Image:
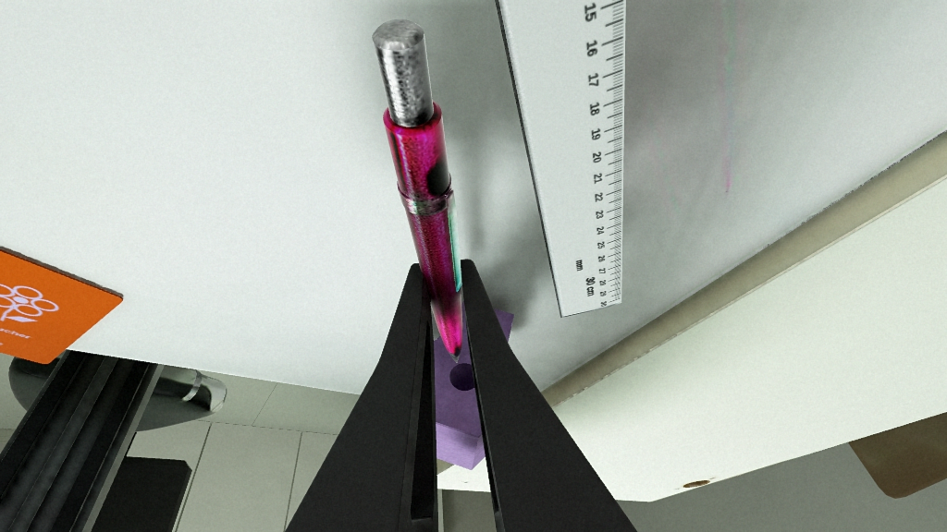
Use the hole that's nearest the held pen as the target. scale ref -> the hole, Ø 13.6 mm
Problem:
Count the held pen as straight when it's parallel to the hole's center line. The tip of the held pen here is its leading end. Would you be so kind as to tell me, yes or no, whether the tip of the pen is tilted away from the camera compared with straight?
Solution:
Yes
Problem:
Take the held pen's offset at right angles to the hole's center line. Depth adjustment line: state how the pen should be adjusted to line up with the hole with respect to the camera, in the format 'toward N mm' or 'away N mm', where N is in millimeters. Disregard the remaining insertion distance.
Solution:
toward 3 mm
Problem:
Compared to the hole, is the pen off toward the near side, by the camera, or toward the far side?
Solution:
Toward the far side, 3 mm.
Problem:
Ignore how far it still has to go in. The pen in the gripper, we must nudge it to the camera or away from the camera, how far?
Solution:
To the camera, 3 mm.
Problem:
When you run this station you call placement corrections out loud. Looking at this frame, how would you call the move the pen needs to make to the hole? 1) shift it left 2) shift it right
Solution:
2
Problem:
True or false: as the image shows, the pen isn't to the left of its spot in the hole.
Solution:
False
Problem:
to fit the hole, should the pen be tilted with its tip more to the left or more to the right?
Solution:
left
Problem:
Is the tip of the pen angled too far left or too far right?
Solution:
Too far right
